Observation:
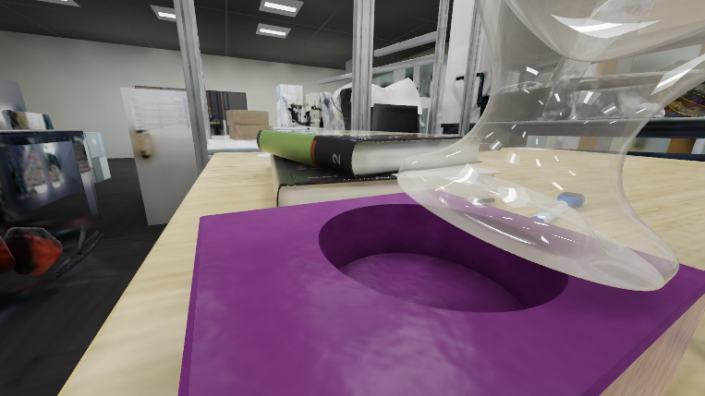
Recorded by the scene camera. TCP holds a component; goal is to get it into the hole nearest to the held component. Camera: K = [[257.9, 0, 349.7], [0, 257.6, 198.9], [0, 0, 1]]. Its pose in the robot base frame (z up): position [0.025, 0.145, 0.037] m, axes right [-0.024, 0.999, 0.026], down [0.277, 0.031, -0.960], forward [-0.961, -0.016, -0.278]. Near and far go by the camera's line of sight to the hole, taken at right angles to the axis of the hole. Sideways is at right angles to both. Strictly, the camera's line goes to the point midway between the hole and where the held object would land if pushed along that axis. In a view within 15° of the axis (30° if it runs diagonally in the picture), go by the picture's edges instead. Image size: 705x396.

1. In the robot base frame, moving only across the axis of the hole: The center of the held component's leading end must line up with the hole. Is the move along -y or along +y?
-y
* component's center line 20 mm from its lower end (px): (544, 133)
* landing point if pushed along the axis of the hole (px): (498, 242)
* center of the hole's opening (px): (428, 236)
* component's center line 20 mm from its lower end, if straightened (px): (521, 130)
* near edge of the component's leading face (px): (521, 257)

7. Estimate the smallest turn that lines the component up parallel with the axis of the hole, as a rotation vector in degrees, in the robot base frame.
[13, -5, 0]
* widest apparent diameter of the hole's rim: 253 px
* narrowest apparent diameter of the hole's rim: 100 px

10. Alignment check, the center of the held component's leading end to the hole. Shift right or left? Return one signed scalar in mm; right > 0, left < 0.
-17.3

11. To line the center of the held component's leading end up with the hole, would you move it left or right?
left

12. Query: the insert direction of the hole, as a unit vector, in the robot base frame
[0.00, 0.00, -1.00]
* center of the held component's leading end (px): (504, 210)
